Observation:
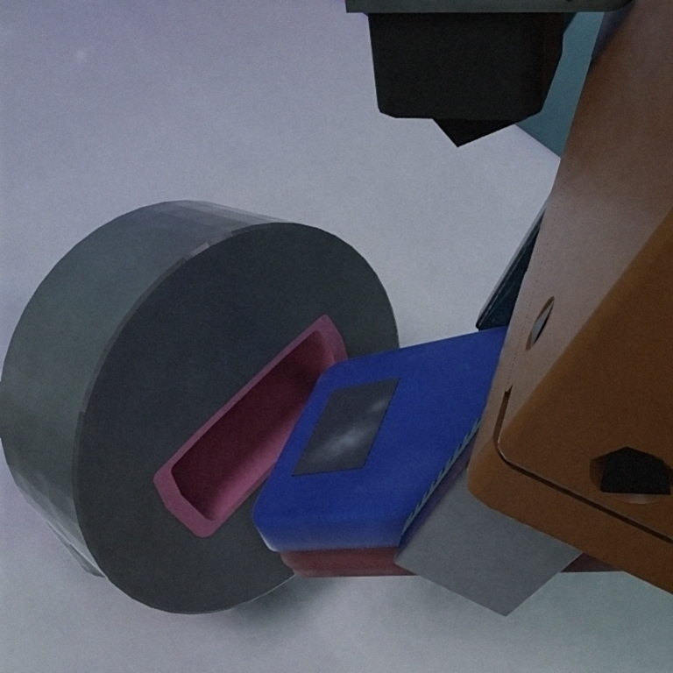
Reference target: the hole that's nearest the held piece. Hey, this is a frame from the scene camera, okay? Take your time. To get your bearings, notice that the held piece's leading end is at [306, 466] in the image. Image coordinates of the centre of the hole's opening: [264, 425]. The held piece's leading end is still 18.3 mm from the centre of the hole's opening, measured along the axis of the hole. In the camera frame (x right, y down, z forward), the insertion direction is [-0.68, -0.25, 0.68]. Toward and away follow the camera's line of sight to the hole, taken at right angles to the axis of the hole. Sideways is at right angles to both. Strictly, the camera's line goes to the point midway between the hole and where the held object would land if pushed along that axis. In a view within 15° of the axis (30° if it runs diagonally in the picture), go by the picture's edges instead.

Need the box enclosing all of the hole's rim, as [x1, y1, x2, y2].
[171, 333, 341, 517]

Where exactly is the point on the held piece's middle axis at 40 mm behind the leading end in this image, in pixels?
[442, 449]

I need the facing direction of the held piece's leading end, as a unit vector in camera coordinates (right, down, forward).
[-0.79, 0.19, 0.58]

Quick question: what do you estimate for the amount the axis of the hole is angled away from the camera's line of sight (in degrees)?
44.7°

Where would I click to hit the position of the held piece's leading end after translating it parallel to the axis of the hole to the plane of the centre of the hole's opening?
[261, 442]

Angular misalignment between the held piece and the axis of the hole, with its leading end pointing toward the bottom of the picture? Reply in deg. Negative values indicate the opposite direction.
26.6

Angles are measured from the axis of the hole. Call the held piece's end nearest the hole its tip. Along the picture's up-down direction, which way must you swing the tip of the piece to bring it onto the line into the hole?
Upward

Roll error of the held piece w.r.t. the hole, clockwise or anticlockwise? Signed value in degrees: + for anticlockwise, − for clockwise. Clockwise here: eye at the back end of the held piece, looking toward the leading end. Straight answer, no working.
0.7

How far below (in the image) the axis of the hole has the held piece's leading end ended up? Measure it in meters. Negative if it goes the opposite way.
0.0044

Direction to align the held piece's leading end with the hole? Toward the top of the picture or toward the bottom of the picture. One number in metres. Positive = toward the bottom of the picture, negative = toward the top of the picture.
-0.0044

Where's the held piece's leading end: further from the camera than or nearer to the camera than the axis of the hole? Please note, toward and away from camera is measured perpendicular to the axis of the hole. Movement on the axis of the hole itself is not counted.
Further

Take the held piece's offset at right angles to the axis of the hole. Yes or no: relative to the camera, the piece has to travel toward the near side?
Yes
